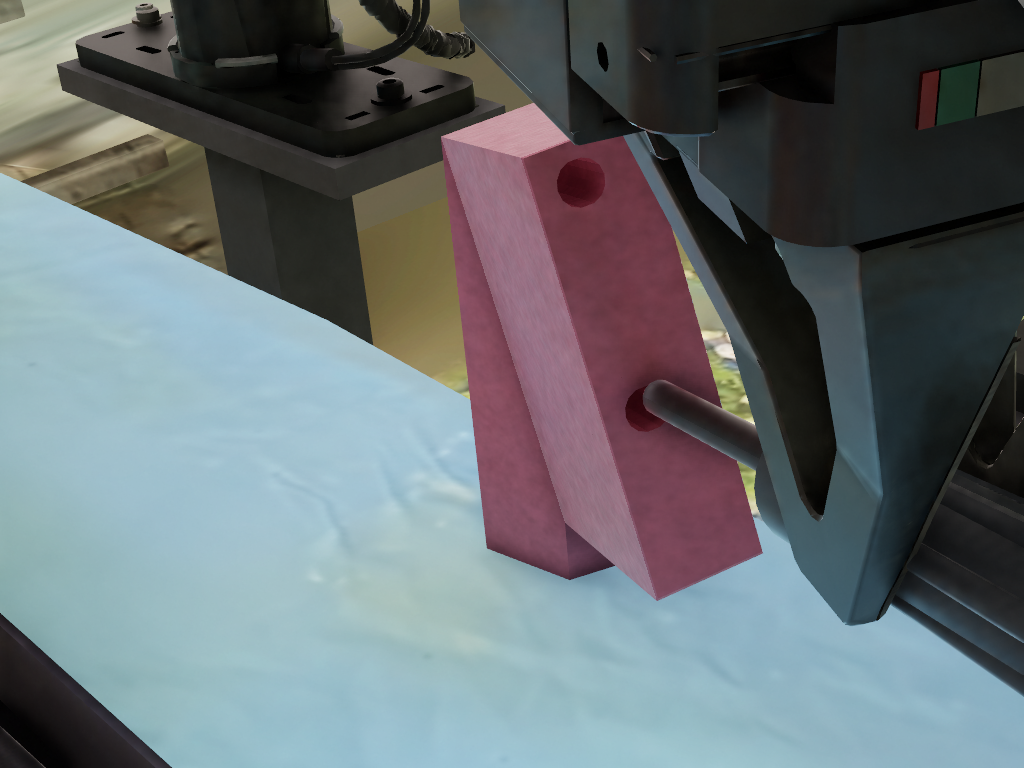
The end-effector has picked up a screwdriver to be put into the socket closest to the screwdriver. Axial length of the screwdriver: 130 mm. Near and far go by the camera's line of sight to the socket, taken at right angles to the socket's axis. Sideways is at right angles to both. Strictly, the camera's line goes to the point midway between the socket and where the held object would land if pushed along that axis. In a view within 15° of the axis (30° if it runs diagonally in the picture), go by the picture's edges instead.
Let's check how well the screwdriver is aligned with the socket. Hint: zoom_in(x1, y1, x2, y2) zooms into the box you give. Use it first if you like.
zoom_in(590, 340, 740, 490)
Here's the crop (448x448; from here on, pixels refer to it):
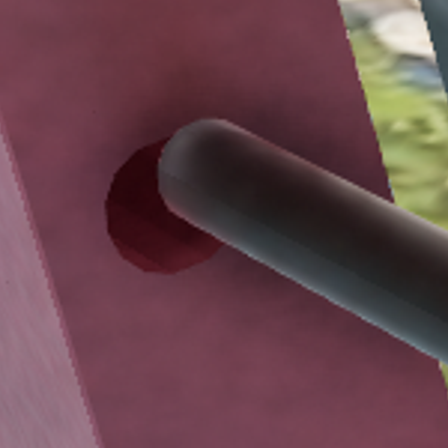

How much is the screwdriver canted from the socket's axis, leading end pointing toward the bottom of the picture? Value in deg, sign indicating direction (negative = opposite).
0

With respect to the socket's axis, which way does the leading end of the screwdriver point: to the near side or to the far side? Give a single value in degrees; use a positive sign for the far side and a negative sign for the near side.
-1

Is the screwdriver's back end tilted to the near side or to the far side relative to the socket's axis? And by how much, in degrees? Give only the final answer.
1° to the far side

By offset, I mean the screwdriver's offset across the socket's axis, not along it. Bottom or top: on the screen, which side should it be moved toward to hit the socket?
bottom

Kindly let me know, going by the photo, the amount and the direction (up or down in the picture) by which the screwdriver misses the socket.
Up, 2.7 mm

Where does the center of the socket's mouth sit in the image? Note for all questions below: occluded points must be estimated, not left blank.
[173, 204]

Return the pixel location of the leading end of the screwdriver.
[195, 164]

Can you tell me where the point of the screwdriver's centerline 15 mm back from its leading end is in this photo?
[305, 226]

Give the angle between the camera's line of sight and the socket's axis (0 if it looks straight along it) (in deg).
27

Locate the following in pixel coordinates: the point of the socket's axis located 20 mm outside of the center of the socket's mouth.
[314, 287]

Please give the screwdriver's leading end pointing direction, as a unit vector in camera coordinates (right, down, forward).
[-0.33, -0.22, 0.92]

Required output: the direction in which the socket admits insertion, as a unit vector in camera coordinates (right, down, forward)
[-0.31, -0.21, 0.92]

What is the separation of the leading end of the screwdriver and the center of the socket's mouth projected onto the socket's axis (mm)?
1.9

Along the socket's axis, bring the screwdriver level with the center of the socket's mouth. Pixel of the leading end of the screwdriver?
[183, 157]
